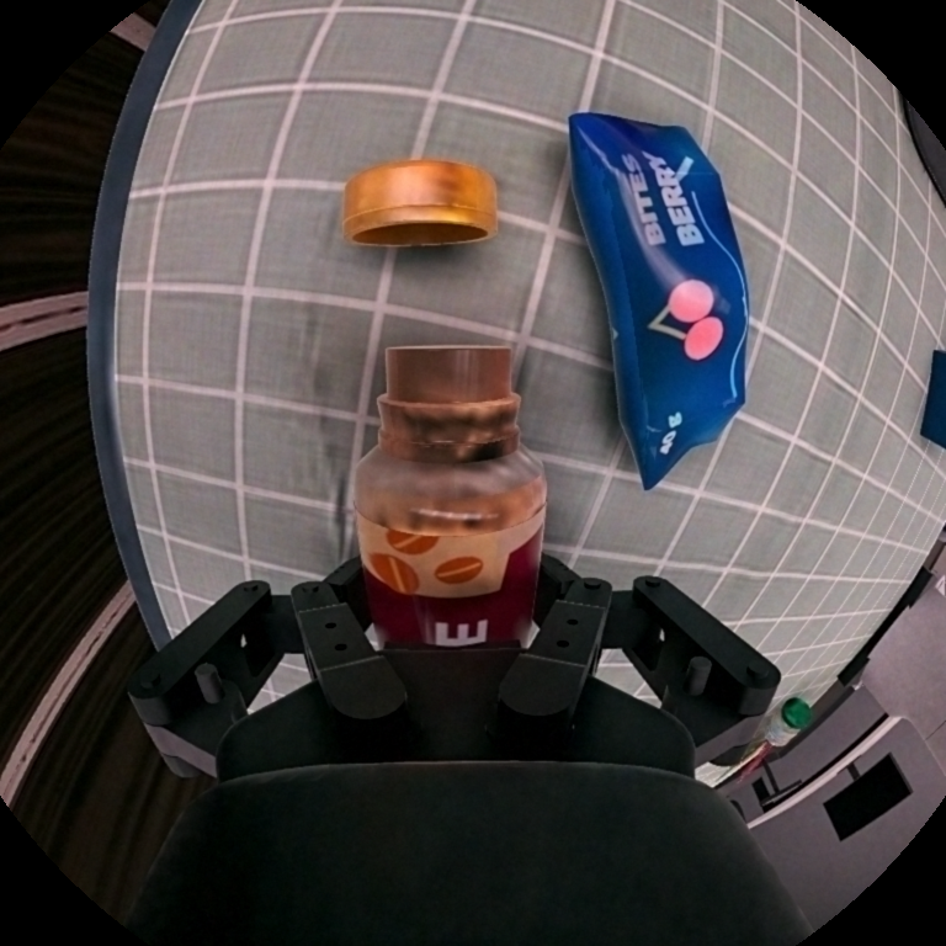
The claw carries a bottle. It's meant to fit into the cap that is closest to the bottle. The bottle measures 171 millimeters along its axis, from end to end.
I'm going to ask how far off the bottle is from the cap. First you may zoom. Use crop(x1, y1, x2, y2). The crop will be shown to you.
crop(170, 110, 730, 670)
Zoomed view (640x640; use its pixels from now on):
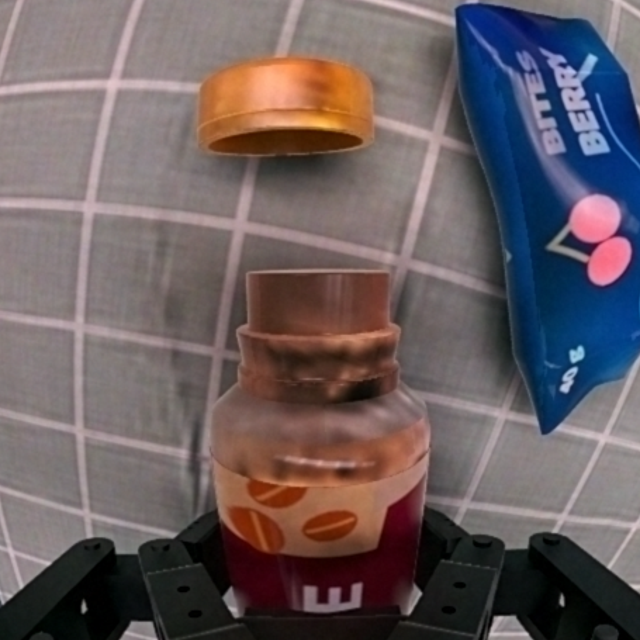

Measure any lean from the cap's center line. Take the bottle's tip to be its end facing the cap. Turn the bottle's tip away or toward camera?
toward

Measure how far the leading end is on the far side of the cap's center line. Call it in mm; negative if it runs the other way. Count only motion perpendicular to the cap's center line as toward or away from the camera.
2

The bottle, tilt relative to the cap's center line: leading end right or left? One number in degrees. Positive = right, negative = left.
1
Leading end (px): (318, 270)
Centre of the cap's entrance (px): (285, 143)
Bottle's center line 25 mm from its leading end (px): (318, 375)
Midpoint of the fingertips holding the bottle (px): (321, 524)
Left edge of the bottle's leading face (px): (246, 272)
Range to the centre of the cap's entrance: 10.4 cm
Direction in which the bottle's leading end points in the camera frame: [0.01, -0.94, -0.33]
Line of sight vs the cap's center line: 80°
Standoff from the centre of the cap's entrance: 29 mm
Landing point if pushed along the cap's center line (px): (316, 144)
